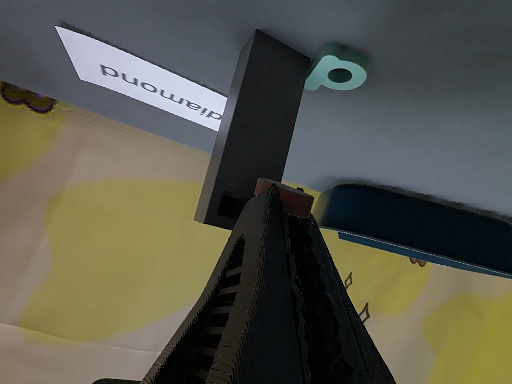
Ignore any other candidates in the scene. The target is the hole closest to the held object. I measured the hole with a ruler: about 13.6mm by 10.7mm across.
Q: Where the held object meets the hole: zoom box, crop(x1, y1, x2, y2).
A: crop(170, 110, 320, 260)
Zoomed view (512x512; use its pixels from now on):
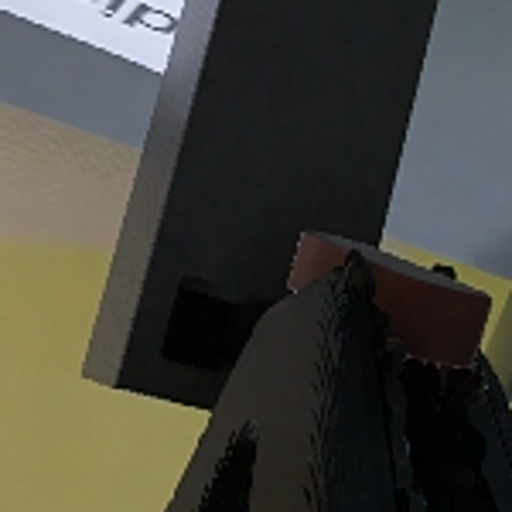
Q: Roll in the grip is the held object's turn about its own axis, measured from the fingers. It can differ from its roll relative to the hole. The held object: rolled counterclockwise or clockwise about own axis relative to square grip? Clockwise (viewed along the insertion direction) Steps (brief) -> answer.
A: Across its leading end, its midline runs from [314, 290] to [329, 234]
Square in the fingers, that would run from [310, 289] to [332, 235]
So it's rolled about 7° counterclockwise
=> Counterclockwise
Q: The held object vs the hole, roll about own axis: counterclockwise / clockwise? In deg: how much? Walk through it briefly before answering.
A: Across its leading end, its midline runs from [314, 290] to [329, 234]
Matched to the hole, that would run from [312, 289] to [331, 234]
So it's rolled about 4° counterclockwise
=> Counterclockwise, 4°
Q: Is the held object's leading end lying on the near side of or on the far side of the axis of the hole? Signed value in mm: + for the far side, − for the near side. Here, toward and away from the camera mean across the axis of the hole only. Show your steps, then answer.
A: Leading end at [321, 262], hole at [221, 329]
Gap along the axis ≈ 20.9 mm
Pushed straight in, it lands at [251, 269]
Its miss has a component of 30.8 px to the far side
Scale that way ≈ 7.52 px/mm
Offset = 30.8 / 7.52 = 4.1 mm
=> +4.1
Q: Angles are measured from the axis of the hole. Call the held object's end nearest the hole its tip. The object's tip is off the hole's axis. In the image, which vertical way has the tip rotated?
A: Up
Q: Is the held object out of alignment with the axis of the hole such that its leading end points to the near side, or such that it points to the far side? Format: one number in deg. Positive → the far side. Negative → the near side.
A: +4
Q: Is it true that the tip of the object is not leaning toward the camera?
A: Yes
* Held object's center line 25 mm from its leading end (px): [430, 317]
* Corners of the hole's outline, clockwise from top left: [181, 272], [280, 302], [259, 383], [159, 357]
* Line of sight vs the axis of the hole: 19°
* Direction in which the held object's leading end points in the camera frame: [-0.33, -0.20, 0.92]
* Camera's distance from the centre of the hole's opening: 11.9 cm
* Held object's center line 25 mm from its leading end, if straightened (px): [451, 250]
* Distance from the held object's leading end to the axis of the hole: 8.5 mm
